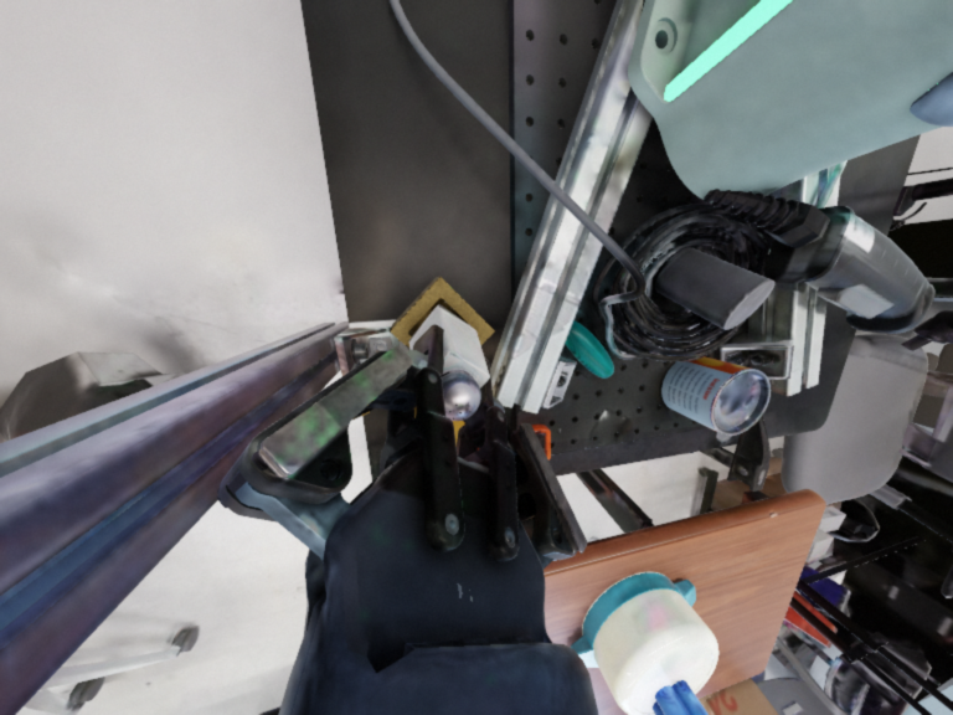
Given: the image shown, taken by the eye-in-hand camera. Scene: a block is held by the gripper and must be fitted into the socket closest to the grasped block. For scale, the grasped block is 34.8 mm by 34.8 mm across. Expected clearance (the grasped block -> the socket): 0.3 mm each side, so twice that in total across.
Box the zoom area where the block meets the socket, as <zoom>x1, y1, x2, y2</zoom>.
<zoom>330, 280, 540, 490</zoom>
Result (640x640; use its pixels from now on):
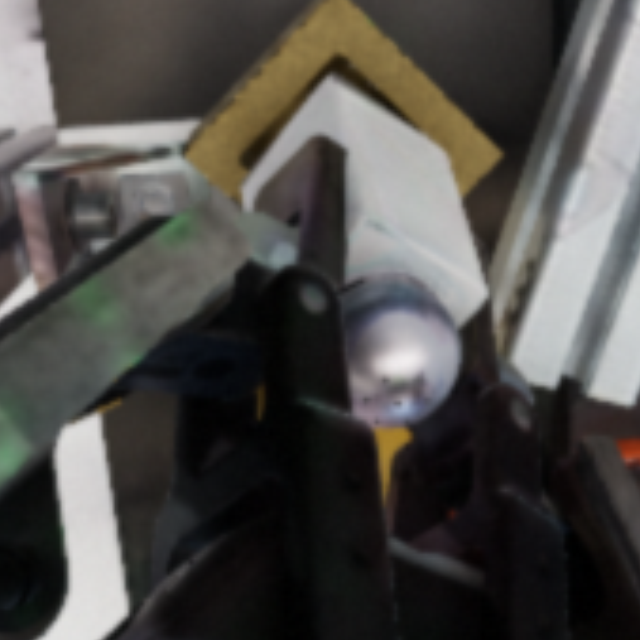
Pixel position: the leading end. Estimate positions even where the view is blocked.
[345, 167]
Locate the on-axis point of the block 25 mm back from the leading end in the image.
[357, 223]
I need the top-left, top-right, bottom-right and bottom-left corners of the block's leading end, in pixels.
[331, 66], [449, 152], [357, 255], [237, 183]
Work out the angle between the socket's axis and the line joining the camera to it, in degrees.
11
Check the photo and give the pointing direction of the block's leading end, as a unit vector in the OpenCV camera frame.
[-0.20, -0.52, 0.83]
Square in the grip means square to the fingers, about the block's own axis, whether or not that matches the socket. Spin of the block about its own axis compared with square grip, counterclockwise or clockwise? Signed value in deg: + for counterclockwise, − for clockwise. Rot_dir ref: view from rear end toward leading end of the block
1
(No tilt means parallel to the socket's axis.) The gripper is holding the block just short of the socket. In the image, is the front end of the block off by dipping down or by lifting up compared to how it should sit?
up
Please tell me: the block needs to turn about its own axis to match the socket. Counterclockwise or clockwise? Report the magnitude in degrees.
6° clockwise
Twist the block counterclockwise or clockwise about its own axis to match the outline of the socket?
clockwise
